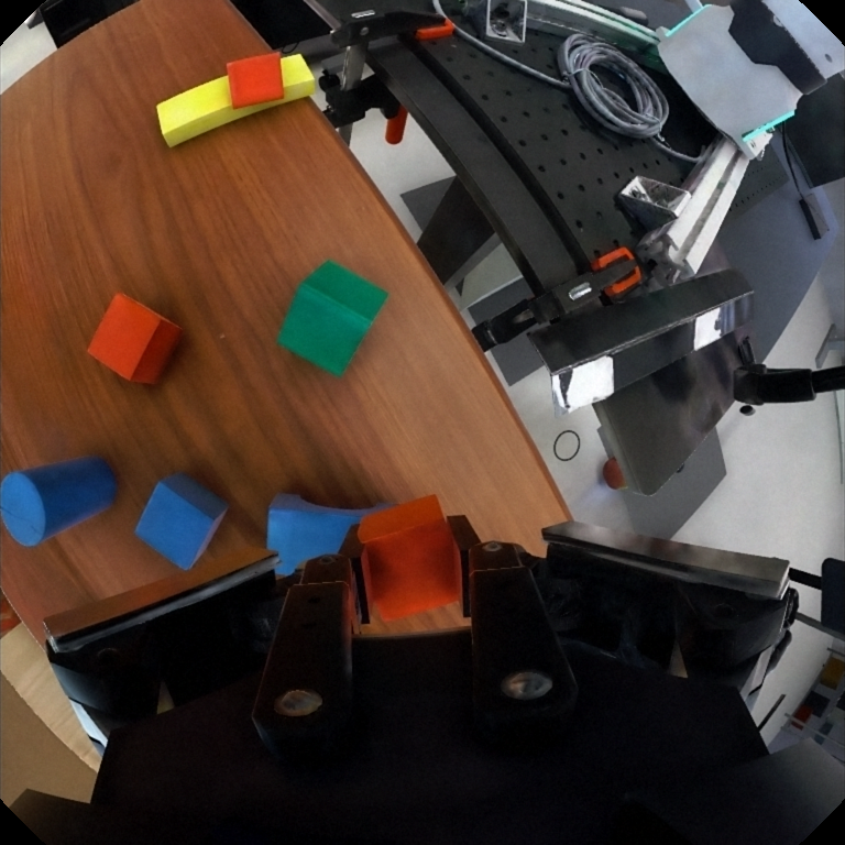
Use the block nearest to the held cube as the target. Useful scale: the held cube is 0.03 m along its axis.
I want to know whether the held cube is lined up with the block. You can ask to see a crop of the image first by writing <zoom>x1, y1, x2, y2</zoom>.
<zoom>210, 300, 690, 780</zoom>
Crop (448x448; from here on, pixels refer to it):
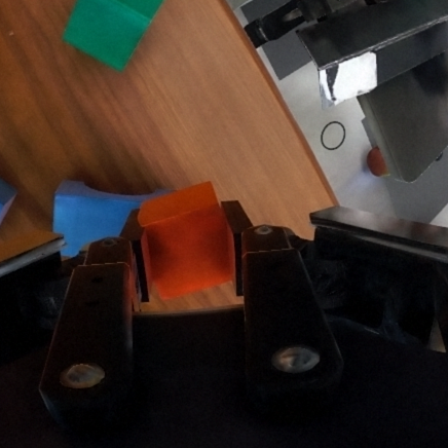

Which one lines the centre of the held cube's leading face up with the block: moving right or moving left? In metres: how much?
0.0278 m left

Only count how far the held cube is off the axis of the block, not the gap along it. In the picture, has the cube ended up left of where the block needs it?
No

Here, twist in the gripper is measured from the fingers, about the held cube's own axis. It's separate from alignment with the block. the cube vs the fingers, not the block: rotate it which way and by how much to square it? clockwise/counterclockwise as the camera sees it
clockwise, 13.5°

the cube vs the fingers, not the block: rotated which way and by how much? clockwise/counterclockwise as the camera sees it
counterclockwise, 13.5°

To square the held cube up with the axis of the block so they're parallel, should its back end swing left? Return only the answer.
No

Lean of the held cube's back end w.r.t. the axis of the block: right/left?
Left

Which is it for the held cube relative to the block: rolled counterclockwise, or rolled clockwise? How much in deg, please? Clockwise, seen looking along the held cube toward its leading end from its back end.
25.2 degrees counterclockwise

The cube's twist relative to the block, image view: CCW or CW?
CCW
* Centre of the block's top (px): (120, 231)
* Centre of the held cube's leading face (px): (187, 223)
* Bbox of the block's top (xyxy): [51, 192, 190, 264]
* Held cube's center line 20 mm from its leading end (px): (187, 242)
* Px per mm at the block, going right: 2.2
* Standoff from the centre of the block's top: 0.0162 m
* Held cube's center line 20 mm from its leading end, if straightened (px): (198, 240)
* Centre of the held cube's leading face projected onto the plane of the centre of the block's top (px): (179, 211)
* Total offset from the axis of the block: 0.0278 m
